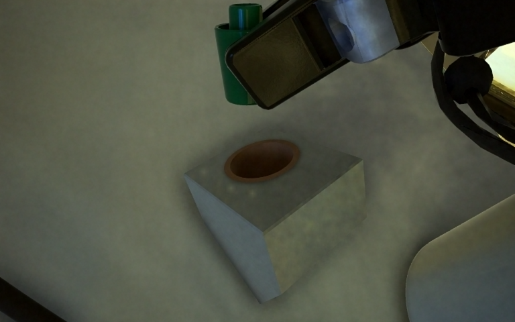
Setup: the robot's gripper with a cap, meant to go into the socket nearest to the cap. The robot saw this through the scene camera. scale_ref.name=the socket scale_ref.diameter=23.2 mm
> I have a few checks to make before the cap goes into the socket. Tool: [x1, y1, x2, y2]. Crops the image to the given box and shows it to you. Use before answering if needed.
[150, 0, 440, 290]
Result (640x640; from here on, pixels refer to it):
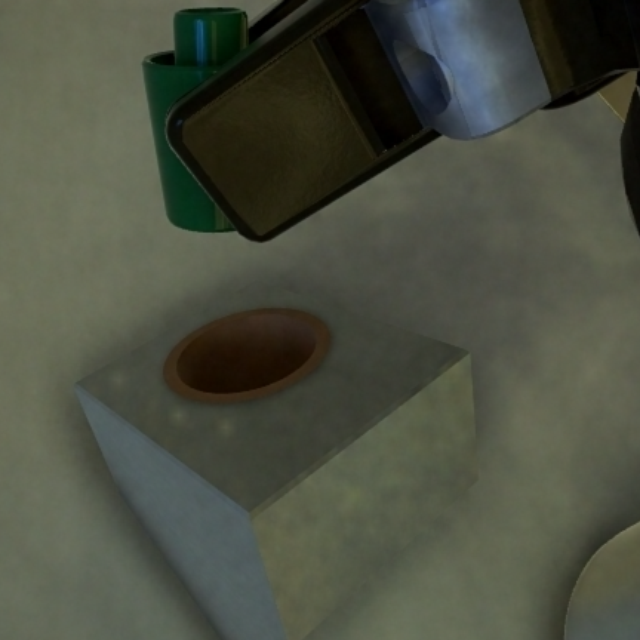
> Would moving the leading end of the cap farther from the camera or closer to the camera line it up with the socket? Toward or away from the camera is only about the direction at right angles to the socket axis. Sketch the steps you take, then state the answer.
Leading end at (217, 214), socket at (245, 350)
Gap along the axis ≈ 21.7 mm
Pushed straight in, it lands at (249, 336)
Its miss has a component of 13.3 px farther from the camera
Scale that way ≈ 3.0 px/mm
Offset = 13.3 / 3.0 = 4.4 mm
Final answer: Closer
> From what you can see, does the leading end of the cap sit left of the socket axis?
No
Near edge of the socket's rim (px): (255, 389)
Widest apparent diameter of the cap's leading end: 105 px
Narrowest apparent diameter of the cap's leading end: 35 px
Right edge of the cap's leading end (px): (269, 211)
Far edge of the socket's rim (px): (237, 318)
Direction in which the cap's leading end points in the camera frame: [0.02, 0.86, 0.51]
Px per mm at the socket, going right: 6.2
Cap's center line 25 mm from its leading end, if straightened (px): (171, 38)
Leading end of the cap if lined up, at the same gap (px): (212, 226)
